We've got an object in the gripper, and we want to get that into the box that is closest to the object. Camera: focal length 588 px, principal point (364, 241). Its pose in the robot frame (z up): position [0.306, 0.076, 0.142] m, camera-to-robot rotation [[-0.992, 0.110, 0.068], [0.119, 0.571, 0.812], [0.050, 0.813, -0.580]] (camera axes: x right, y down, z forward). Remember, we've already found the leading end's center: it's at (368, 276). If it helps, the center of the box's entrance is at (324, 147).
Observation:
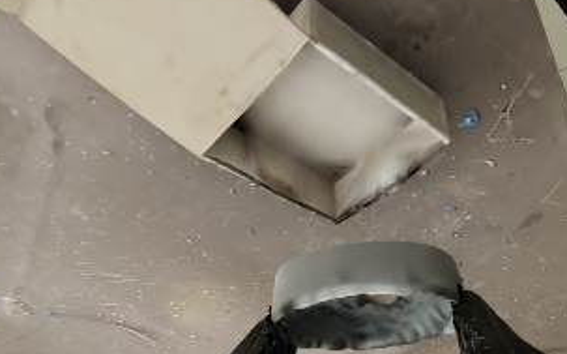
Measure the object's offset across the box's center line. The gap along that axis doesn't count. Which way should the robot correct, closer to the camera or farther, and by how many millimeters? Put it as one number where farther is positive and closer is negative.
-7.9 mm

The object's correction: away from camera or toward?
Toward the camera.

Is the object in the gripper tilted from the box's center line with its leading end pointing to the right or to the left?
left

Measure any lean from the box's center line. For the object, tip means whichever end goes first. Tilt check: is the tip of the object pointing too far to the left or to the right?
left

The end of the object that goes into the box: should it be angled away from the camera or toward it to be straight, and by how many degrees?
Away from the camera, 12°

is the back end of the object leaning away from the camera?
yes

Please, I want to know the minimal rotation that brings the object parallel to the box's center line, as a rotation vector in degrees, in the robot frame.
[12, 1, 0]

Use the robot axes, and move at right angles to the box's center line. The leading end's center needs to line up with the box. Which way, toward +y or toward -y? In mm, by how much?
-y, 9.1 mm

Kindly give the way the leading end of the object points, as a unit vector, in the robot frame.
[0.01, -0.21, -0.98]

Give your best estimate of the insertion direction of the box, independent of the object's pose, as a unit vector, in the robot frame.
[0.00, 0.00, -1.00]

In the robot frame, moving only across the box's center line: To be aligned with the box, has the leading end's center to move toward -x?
no
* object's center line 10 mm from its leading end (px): (371, 312)
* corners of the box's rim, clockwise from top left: (307, 41), (448, 140), (336, 222), (200, 154)
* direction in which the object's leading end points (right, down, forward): [-0.09, -0.91, 0.40]
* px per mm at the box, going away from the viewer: 2.5
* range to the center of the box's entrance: 17.3 cm
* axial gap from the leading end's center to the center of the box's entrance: 39.5 mm
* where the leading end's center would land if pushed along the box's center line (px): (361, 164)
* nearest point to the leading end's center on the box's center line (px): (325, 261)
